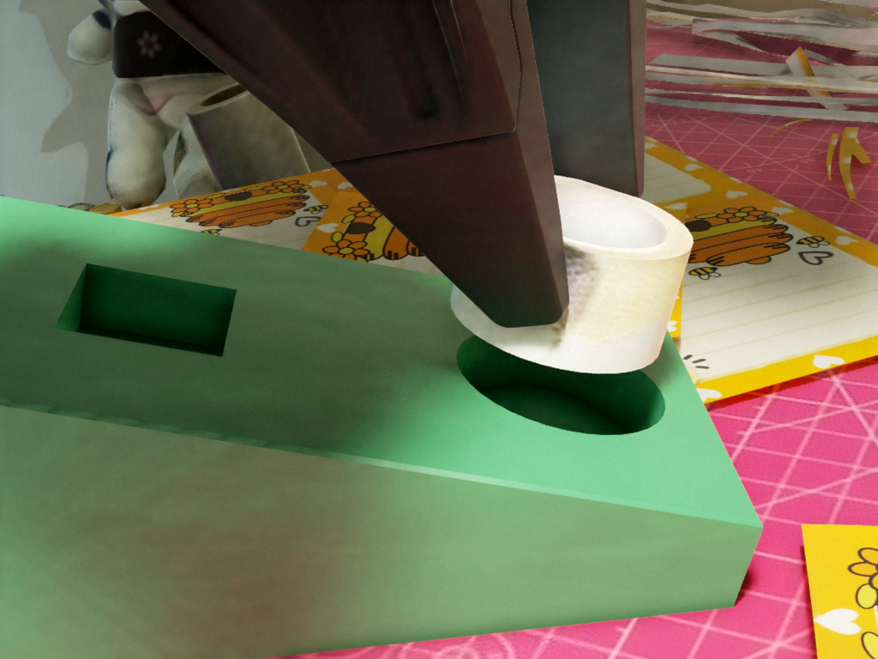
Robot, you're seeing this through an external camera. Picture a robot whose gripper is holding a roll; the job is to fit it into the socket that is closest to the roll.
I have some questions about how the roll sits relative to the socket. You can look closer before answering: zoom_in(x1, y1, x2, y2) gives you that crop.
zoom_in(390, 110, 850, 570)
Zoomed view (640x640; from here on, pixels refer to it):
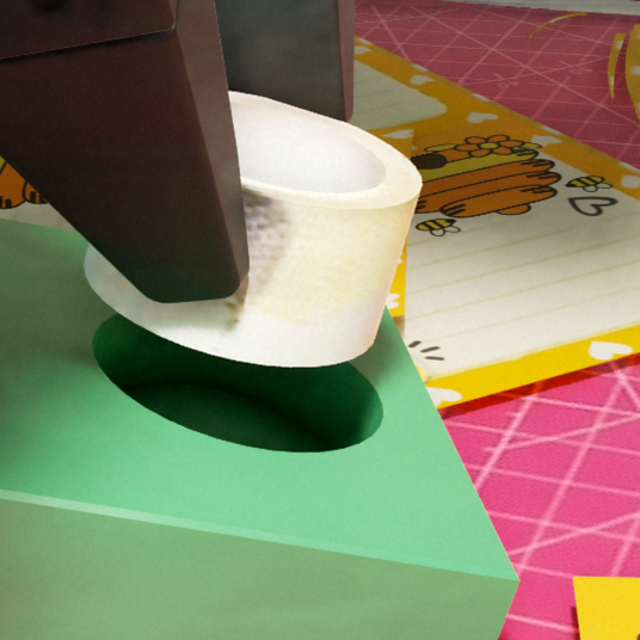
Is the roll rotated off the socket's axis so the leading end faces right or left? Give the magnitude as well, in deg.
Right, 0.7°
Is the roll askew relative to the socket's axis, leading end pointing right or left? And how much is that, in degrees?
Right, 0.7°
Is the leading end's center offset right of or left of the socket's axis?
Left
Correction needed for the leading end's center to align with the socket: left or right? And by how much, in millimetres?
Right, 3 mm
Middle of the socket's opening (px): (237, 373)
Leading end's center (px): (230, 294)
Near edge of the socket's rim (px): (220, 440)
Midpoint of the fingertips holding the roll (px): (257, 204)
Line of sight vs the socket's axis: 65.0°
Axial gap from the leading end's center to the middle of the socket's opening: 10 mm
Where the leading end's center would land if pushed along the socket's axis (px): (209, 366)
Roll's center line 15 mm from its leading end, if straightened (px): (263, 175)
